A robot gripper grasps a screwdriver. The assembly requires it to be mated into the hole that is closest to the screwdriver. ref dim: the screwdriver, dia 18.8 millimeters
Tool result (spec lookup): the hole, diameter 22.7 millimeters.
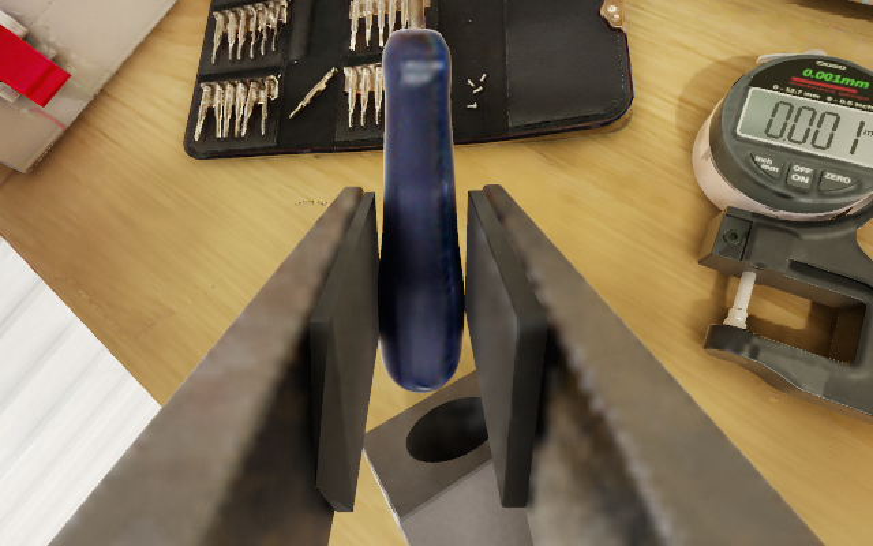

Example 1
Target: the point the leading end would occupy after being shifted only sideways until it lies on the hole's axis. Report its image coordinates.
(434, 381)
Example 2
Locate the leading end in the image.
(422, 383)
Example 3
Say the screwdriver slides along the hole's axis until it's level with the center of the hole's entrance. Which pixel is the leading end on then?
(440, 428)
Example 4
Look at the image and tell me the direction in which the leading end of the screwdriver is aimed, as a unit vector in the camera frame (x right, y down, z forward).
[0.02, 0.96, 0.27]
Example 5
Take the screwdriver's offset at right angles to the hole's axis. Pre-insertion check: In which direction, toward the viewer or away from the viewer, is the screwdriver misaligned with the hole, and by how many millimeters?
Away from the viewer, 1.5 mm
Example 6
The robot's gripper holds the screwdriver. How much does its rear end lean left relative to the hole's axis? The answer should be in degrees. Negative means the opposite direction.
-18.3
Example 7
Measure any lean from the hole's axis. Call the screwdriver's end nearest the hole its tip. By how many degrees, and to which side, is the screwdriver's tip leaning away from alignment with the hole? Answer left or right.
18.3 degrees, left
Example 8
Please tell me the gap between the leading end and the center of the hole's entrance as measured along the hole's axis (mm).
12.0
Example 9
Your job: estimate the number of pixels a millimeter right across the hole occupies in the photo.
4.4
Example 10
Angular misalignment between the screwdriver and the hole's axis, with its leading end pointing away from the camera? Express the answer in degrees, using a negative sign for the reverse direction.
+5.7
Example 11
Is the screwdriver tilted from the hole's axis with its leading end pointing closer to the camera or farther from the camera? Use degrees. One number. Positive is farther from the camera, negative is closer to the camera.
+5.7
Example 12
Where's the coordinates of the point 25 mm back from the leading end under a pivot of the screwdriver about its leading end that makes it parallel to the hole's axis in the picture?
(380, 282)
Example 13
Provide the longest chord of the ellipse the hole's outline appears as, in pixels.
101
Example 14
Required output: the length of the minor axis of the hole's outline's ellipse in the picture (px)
55
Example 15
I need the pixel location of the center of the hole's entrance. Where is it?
(452, 426)
